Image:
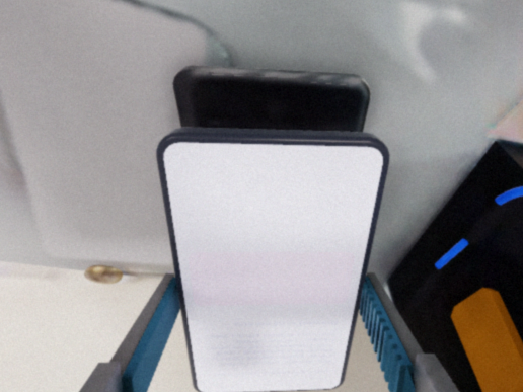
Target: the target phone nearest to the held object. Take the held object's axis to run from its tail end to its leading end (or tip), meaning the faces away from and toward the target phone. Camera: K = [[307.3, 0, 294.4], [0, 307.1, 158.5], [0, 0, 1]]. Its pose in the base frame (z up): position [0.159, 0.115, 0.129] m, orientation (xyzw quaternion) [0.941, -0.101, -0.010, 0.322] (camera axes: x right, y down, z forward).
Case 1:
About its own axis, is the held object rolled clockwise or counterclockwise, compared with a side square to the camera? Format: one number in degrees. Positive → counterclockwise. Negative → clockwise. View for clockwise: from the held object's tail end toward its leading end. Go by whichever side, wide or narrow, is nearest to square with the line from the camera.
-1
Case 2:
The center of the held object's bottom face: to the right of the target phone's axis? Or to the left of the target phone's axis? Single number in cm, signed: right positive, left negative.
+0.01
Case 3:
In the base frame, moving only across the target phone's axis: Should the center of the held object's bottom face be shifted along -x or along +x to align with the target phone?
-x
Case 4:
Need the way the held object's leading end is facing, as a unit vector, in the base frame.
[-0.05, -0.19, -0.98]
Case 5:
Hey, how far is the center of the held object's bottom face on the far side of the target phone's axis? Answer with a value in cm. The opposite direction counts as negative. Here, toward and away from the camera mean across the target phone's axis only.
-0.42
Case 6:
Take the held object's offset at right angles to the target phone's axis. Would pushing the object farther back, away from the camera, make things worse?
No
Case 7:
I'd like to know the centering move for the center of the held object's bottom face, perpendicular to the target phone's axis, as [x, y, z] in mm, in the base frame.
[-1.2, -4.0, 0.0]
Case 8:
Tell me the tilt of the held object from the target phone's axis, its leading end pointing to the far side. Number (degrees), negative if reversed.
+12
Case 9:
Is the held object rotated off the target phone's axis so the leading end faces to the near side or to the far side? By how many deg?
12 degrees to the far side
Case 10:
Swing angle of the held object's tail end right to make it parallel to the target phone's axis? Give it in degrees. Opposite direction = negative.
0
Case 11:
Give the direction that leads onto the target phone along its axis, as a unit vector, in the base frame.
[0.00, 0.00, -1.00]
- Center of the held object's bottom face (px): x=272, y=282
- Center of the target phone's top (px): x=272, y=222
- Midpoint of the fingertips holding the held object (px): x=272, y=290
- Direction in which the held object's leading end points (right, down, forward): [-0.06, -0.44, 0.90]
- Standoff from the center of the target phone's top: 3.97 cm
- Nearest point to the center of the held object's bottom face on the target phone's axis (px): x=272, y=287
